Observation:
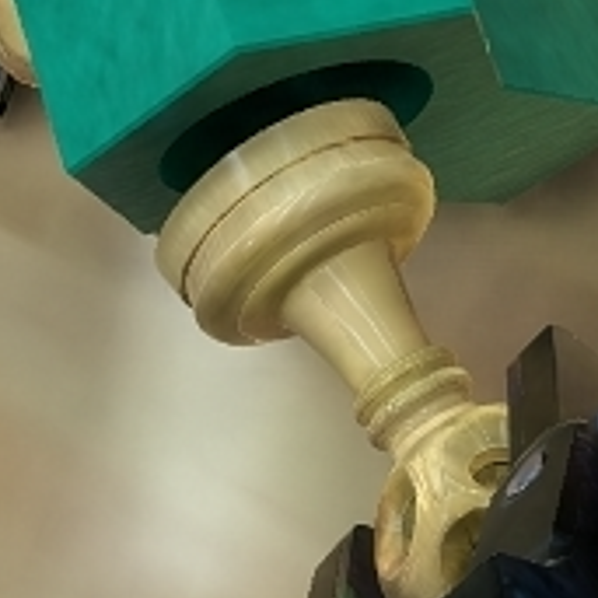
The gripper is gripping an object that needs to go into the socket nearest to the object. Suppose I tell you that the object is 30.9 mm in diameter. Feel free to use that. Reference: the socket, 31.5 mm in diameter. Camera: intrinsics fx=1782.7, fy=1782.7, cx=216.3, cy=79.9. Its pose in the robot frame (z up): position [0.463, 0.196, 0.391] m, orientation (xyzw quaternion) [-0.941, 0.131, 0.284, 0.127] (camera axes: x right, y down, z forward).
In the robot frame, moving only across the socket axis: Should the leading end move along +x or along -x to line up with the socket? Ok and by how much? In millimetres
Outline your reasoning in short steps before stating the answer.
Move right ≈ 4.3 mm, along [0.88, 0.14, -0.46]
Move farther from the camera ≈ -3.1 mm, along [-0.46, -0.07, -0.89]
x: 4.3 × 0.88 + -3.1 × -0.46 = 5.2 mm
Answer: +x, 5.2 mm
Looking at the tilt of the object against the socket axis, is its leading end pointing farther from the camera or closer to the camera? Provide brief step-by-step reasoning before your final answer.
If it were straight, the object would be seen about 71° from end-on
It's seen about 65° from end-on
Its back end leans 71 - 65 = 6° closer to the camera, so its leading end points farther from the camera
Answer: farther
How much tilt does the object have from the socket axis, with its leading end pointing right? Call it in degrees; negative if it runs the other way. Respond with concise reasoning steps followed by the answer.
Leading end at (277, 195)
30 mm back along its center line: (430, 417)
If it were straight, that would be at (369, 456)
The difference has a component of 70.8 px right
At about 9.78 px/mm, that's 70.8 / 9.78 = 7.2 mm
Its back end leans asin(7.2 / 30) = 14° that way, so its leading end points left
Answer: -14
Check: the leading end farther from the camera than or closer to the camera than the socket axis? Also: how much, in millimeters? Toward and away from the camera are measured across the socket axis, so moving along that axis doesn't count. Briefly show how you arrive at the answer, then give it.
Leading end at (277, 195), socket at (296, 132)
Gap along the axis ≈ 5.1 mm
Pushed straight in, it lands at (263, 154)
Its miss has a component of 9.8 px farther from the camera
Scale that way ≈ 3.18 px/mm
Offset = 9.8 / 3.18 = 3.1 mm
Answer: farther, 3.1 mm
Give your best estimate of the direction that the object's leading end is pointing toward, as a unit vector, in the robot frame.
[-0.41, 0.91, 0.02]
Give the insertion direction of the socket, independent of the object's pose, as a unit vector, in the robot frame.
[-0.16, 0.99, 0.00]
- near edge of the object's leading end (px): (251, 137)
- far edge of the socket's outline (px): (311, 177)
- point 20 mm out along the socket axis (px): (357, 300)
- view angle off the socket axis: 69°
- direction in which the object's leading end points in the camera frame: [-0.50, -0.72, 0.48]
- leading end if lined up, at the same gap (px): (311, 174)
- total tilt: 15°
